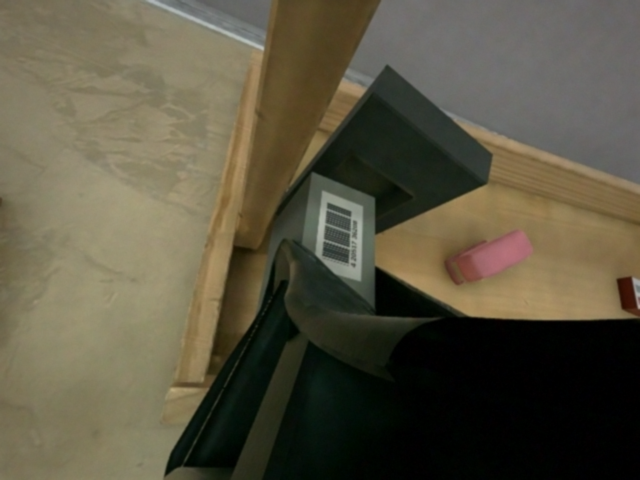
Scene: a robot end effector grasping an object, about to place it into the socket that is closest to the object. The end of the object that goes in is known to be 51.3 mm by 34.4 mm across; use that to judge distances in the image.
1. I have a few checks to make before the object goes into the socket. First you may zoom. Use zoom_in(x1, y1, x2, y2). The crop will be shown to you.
zoom_in(250, 10, 510, 270)
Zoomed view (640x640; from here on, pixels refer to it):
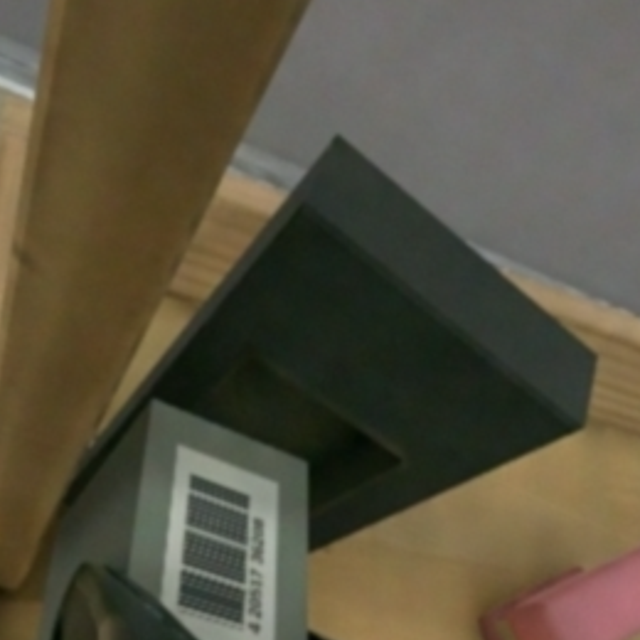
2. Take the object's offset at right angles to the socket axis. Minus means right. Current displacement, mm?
14 mm
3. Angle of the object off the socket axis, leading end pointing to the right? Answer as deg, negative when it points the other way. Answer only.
-16
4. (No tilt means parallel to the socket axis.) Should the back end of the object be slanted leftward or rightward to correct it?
It should be slanted leftward.
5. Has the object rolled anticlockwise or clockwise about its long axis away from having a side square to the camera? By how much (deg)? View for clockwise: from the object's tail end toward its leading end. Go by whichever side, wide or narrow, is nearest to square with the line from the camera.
clockwise, 24 degrees
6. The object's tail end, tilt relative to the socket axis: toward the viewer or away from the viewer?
toward
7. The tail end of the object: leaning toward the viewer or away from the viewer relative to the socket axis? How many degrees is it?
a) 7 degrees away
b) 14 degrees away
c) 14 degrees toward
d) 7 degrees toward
d
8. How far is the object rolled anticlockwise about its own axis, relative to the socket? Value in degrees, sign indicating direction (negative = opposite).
0
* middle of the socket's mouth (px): (256, 461)
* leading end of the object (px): (172, 495)
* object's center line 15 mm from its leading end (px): (165, 553)
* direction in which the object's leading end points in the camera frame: [0.09, -0.86, 0.50]
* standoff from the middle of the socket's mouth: 16 mm
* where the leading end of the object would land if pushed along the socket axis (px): (199, 438)
